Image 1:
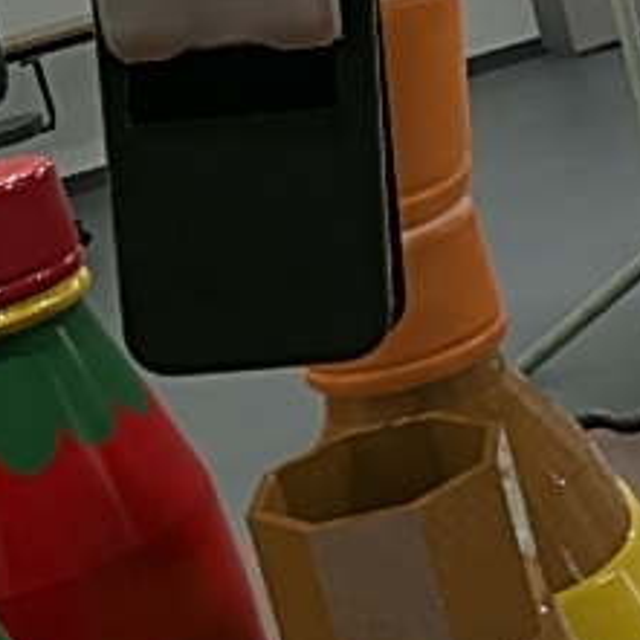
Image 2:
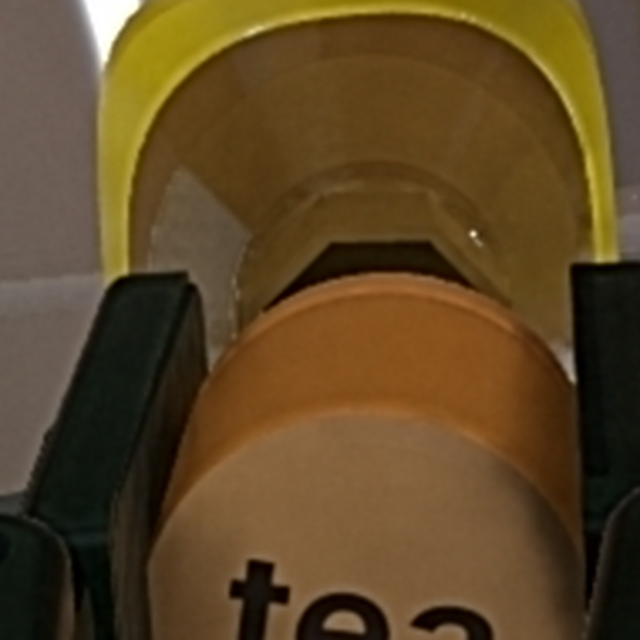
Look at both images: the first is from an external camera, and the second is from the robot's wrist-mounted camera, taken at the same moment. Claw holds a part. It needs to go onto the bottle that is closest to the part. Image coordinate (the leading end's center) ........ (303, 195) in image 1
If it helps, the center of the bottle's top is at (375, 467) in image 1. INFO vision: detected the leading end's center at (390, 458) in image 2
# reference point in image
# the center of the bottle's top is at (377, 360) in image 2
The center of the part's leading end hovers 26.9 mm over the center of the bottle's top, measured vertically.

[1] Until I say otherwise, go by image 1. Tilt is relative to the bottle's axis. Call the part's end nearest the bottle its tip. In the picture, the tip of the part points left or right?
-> left
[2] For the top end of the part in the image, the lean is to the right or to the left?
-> right
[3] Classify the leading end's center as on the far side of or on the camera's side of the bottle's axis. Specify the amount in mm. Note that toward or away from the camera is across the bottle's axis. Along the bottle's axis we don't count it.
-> Far side, 0.1 mm
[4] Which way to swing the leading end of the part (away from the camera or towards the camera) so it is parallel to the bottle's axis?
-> Towards
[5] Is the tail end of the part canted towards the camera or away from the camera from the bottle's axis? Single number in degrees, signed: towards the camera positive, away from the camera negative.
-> +9
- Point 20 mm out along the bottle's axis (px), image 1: (320, 267)
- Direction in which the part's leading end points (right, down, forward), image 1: [0.04, 0.96, 0.27]
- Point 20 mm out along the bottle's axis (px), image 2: (385, 428)
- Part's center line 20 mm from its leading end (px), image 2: (366, 618)
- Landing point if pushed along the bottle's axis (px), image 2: (379, 363)
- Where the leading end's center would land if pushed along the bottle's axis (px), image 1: (378, 466)
